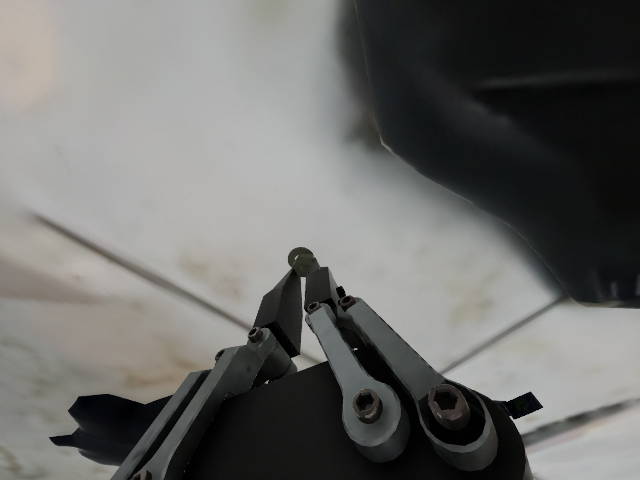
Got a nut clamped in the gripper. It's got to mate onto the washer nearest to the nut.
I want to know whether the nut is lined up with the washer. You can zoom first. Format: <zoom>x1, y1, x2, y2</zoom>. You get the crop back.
<zoom>250, 210, 350, 310</zoom>
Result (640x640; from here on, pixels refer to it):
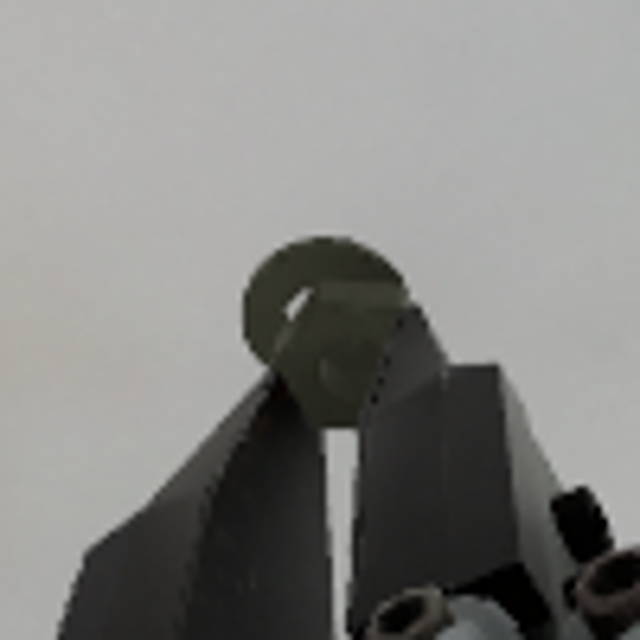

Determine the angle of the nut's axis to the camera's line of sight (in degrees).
27.9

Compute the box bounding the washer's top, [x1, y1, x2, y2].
[241, 248, 411, 392]

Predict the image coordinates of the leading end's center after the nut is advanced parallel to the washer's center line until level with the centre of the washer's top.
(357, 325)

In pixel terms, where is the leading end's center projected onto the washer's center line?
(324, 338)

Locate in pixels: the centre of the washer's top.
(326, 322)

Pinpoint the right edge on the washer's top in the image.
(412, 328)

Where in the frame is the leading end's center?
(356, 341)

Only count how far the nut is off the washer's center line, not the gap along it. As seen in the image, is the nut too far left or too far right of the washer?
Too far right

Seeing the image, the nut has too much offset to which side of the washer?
The right

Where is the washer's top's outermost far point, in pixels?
(321, 393)

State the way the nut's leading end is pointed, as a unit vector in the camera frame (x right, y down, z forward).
[-0.03, -0.38, 0.92]

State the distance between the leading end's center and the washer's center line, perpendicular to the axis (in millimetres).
3.2
